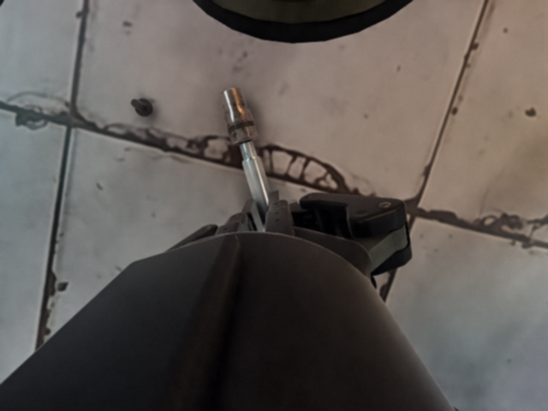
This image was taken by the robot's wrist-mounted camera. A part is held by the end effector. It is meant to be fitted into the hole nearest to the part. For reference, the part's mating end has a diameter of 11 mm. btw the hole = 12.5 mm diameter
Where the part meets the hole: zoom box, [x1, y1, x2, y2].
[190, 100, 290, 200]
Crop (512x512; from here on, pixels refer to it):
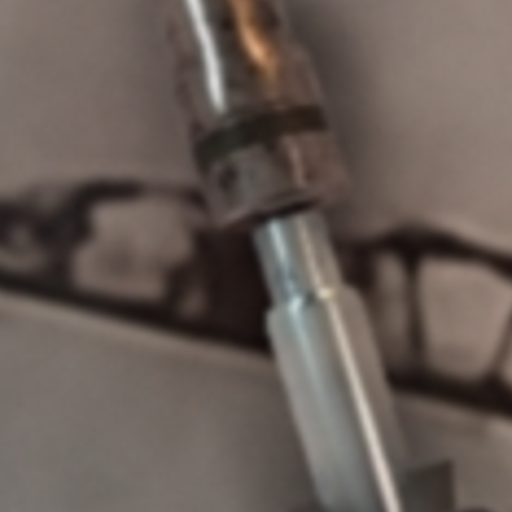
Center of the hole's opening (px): (284, 211)
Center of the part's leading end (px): (287, 225)
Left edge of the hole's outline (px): (245, 223)
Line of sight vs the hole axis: 81 degrees
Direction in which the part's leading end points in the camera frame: [-0.29, -0.95, -0.06]
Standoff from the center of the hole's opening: 2.4 mm
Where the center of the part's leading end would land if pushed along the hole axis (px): (282, 209)
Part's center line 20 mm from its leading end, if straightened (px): (328, 351)
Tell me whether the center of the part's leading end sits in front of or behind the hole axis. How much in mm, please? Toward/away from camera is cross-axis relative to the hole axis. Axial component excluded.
Unclear from this view: probably between 13.0 mm in front and 5.0 mm behind. A closer look or another angle would help.
